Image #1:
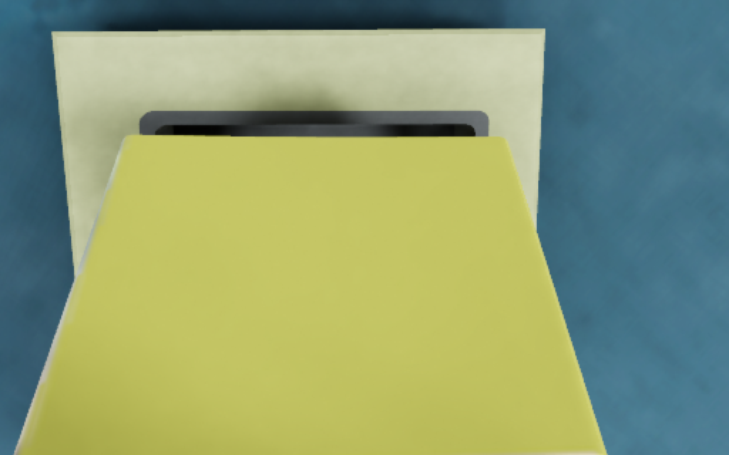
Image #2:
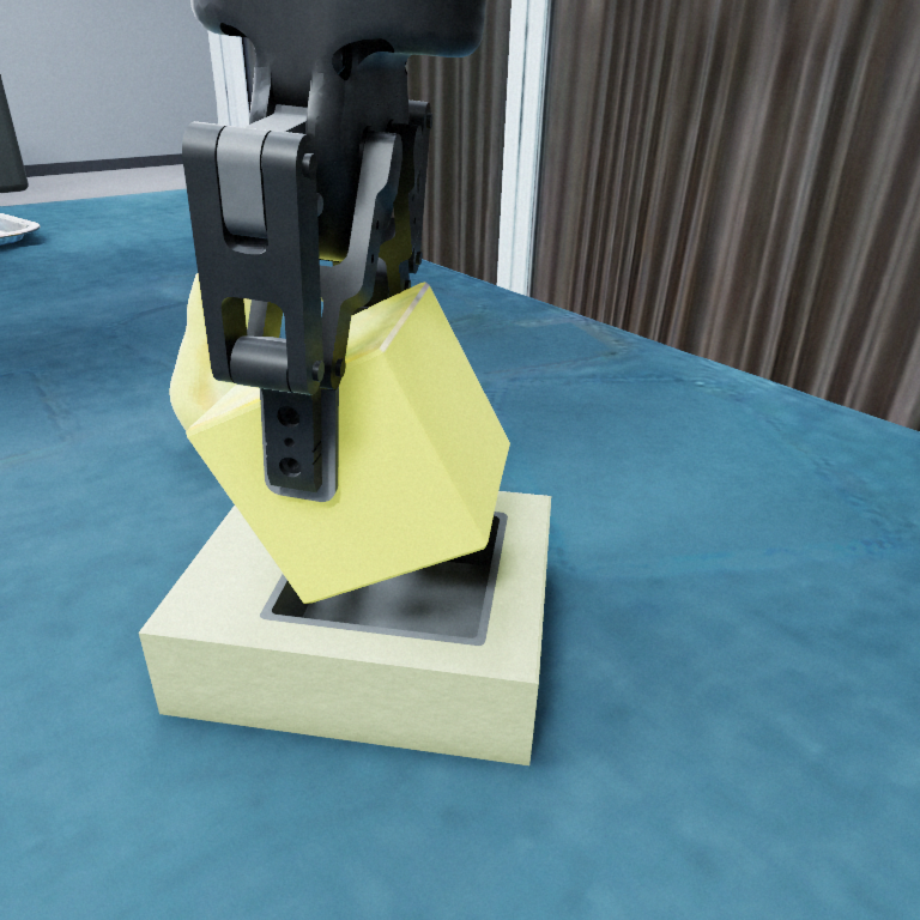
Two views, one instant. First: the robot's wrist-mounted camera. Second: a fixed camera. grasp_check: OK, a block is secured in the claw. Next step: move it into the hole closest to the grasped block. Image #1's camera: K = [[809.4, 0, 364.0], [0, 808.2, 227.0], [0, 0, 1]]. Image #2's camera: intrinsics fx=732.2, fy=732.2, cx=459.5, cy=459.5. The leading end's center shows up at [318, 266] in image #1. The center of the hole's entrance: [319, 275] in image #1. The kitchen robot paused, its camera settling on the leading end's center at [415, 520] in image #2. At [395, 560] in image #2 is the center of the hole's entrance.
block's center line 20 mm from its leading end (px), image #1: [318, 338]
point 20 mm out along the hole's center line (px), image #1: [321, 302]
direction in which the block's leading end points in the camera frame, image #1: [-0.05, -0.66, 0.75]
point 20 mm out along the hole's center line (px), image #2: [394, 516]
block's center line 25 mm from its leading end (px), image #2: [383, 464]
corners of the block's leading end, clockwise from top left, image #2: [361, 499], [511, 445], [490, 549], [305, 607]
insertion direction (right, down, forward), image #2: [-0.02, 0.87, 0.50]
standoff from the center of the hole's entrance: 18.7 mm
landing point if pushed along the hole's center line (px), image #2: [416, 561]
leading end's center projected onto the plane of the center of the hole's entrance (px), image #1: [316, 244]
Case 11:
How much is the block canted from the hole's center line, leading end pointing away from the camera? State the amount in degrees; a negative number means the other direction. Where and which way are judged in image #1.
-28
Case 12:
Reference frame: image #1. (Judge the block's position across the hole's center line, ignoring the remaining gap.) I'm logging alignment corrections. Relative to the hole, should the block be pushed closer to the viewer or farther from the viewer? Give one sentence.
It should be pushed farther from the viewer.
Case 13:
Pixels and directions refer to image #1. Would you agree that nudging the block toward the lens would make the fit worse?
Yes
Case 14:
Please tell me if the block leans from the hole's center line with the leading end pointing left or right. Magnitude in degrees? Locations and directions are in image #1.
2° right
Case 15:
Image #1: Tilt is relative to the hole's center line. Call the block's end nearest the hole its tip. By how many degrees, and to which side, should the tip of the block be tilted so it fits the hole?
2° to the left
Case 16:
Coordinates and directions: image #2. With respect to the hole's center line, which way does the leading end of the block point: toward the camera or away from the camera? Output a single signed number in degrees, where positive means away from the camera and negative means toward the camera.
-8
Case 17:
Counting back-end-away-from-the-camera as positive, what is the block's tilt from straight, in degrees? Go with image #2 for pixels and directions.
8 degrees
